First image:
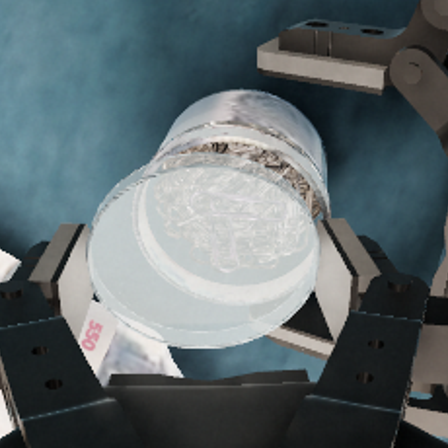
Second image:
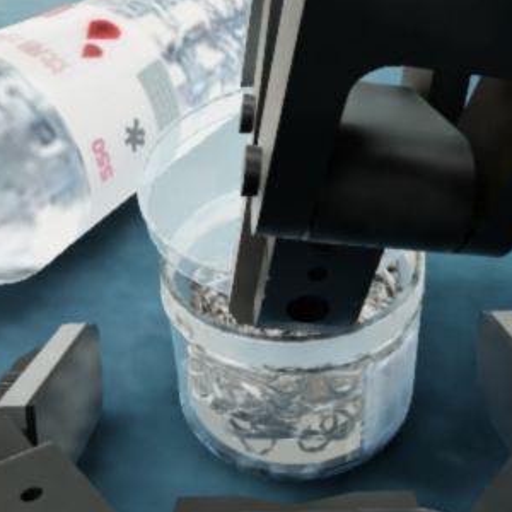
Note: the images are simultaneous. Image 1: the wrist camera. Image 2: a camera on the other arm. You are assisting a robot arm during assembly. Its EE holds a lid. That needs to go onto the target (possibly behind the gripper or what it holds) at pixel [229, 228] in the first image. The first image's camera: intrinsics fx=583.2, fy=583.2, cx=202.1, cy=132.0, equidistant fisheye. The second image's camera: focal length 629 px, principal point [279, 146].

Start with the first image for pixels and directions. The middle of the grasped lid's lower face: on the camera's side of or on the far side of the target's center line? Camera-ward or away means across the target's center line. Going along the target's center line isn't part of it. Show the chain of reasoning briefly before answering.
The first image: leading end at [203, 252], target at [229, 228]
The second image: leading end at [286, 185], target at [291, 245]
Let g be the gap along the axis, d the offset away from the first image's camera, and s the offset to the right in the first image
s ≈ -5.3 mm
In the first image it looks 7.9 mm out along the axis: 0.55 g + 0.84 d + 0.02 s = 7.9
In the second image it looks 12.7 mm out along the axis: 0.8 g + 0.13 d - 0.59 s = 12.7
Solving: g = 11.7 mm, d = 1.9 mm
So: Far side

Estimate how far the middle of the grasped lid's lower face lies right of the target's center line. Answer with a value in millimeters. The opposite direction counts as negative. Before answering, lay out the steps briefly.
Leading end at [203, 252], target at [229, 228]
Gap along the axis ≈ 11.8 mm
Pushed straight on, it lands at [210, 229]
Its miss has a component of 18.4 px left
Scale that way ≈ 3.5 px/mm
Offset = 18.4 / 3.5 = 5.3 mm
So: -5.3

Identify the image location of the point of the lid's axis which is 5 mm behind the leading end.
[203, 264]

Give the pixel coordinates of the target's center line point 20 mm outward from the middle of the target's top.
[219, 270]

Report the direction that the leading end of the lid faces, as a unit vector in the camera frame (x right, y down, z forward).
[-0.02, -0.44, 0.90]

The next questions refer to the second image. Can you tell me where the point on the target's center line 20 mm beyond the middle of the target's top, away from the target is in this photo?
[288, 165]

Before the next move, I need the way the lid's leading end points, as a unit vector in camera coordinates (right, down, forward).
[0.08, 0.77, 0.63]

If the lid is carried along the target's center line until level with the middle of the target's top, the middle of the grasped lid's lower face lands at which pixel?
[287, 230]
